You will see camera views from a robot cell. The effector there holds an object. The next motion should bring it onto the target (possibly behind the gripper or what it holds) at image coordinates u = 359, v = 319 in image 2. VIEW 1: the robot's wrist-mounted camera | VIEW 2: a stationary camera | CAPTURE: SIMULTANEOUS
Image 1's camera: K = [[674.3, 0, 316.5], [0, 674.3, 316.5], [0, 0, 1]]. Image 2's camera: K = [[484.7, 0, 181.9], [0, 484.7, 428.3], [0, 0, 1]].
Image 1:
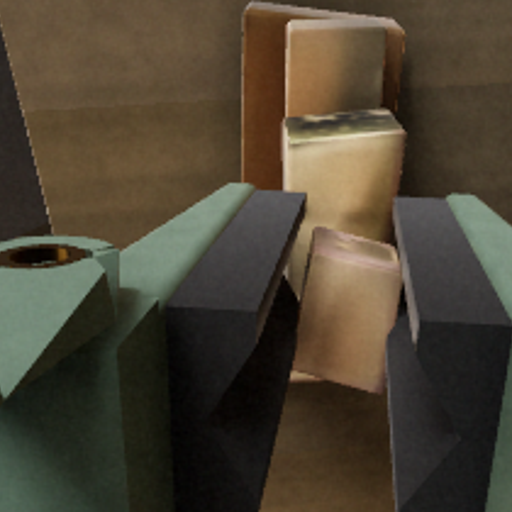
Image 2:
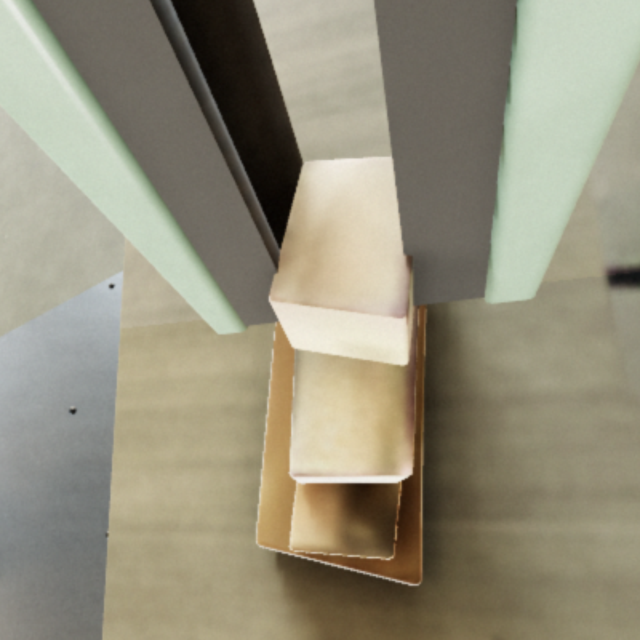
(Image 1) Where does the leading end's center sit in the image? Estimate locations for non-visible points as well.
(347,294)
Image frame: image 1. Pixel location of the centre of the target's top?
(341,270)
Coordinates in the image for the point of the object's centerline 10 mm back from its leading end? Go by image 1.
(346,319)
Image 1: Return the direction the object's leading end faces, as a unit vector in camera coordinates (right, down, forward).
[0.07, -0.40, 0.92]
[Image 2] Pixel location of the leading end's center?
(360,292)
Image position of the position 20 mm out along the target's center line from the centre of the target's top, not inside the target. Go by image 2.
(364,245)
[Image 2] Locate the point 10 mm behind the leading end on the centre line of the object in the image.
(347,243)
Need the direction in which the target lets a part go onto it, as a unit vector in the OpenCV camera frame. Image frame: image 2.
[0.31, 0.19, 0.93]
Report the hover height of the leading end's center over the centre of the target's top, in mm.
9
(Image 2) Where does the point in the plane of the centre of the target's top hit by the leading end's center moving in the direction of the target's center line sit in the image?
(358,318)
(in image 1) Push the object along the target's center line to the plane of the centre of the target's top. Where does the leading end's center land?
(340,269)
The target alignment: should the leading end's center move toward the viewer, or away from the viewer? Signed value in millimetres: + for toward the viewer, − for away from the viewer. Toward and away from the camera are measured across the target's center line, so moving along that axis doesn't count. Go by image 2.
0
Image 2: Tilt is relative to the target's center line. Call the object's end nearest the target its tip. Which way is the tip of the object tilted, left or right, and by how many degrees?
Right, 10 degrees
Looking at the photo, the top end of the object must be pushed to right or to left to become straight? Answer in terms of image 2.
right
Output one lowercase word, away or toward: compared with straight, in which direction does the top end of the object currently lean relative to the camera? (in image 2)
away
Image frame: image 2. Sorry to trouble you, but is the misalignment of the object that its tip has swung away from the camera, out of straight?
No
